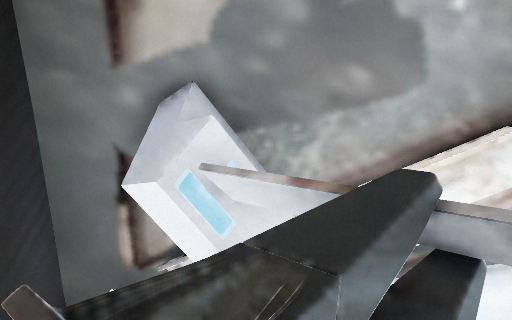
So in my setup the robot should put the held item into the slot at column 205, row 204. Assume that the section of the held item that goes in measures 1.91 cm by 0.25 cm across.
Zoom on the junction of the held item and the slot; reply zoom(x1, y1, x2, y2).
zoom(130, 50, 370, 290)
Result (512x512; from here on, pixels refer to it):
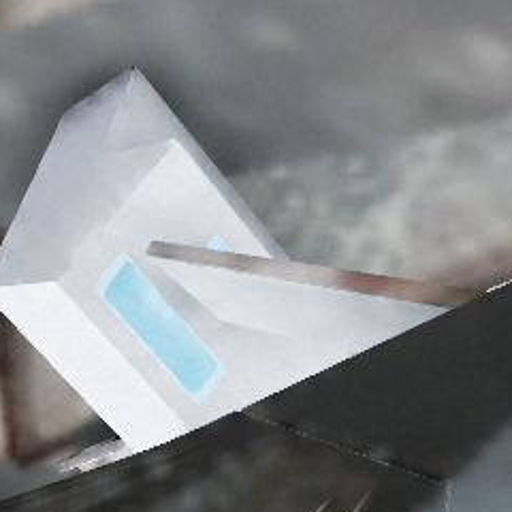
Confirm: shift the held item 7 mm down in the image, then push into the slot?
No. Tilt the held item's rear end 9 degrees up in the image and 3 degrees away from the camera, pivoting on its leading end. Roll it 11 degrees clockwise, as seen from its rear end. Then make that move, and slide it straight in.
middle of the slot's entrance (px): [161, 330]
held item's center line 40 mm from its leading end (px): [355, 317]
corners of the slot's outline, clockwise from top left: [128, 260], [219, 365], [194, 398], [100, 293]
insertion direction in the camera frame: [-0.63, 0.08, 0.77]
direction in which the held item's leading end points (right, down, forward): [-0.59, -0.08, 0.80]
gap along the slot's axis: 7 mm
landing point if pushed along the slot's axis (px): [158, 283]
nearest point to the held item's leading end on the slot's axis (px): [188, 329]
